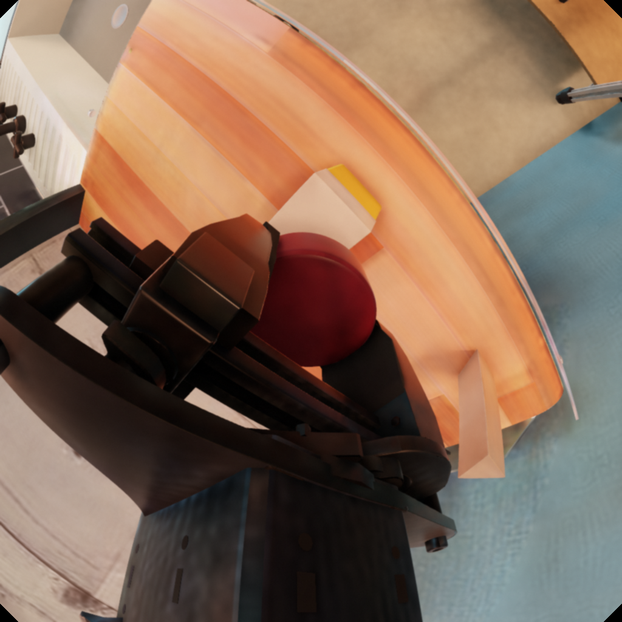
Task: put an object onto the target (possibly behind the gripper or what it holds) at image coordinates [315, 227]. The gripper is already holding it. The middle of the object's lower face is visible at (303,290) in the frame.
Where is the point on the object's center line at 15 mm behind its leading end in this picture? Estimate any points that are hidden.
(300,318)
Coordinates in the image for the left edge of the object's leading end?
(242,289)
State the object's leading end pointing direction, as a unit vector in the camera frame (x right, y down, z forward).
[0.05, -0.58, 0.81]
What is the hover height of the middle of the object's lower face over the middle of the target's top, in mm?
22.6 mm
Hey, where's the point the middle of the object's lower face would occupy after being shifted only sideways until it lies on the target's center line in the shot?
(292,249)
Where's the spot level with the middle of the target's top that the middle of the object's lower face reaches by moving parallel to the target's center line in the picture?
(324,261)
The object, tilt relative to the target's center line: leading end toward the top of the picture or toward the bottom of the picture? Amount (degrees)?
up, 1°
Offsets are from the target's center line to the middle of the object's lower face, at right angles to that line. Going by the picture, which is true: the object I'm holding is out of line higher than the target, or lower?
lower
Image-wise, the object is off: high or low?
Low
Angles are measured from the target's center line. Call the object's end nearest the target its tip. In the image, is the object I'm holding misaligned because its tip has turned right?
No
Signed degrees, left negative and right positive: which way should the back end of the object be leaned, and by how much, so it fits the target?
-17°
